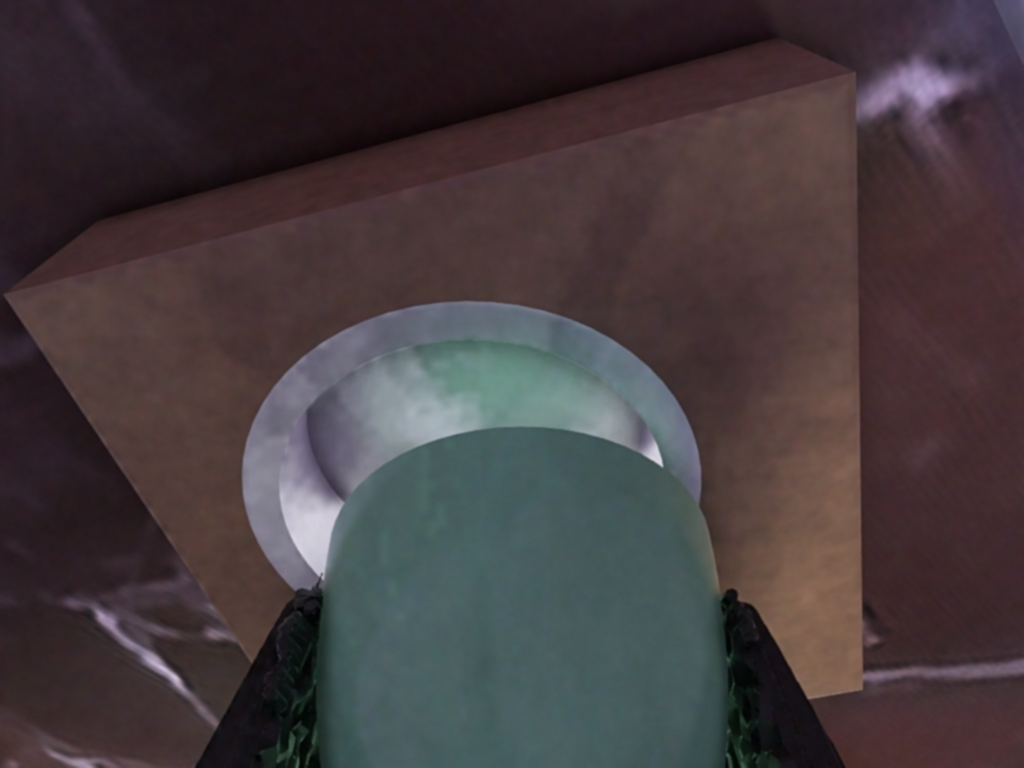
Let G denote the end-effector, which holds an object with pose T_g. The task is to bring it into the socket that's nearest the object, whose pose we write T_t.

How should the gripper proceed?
Swing the object's tail end 6° nearer to the camera, pivoting on its leading end. Shift the object 7.6 mm to the left and 3.4 mm nearer to the camera. Then push it straight in.
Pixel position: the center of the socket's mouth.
x=473, y=506
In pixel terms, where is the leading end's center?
x=519, y=567
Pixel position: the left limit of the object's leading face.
x=331, y=567
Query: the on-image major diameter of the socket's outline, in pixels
386 px
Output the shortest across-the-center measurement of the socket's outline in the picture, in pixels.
295 px
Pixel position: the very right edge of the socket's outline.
x=664, y=505
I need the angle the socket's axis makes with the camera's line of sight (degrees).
41°
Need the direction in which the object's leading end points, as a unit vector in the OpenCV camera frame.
[0.00, -0.61, 0.79]
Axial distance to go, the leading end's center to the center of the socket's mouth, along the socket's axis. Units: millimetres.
11.1 mm
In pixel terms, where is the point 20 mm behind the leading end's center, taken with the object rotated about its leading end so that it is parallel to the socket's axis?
x=524, y=673
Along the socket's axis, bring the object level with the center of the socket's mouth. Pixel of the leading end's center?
x=517, y=521
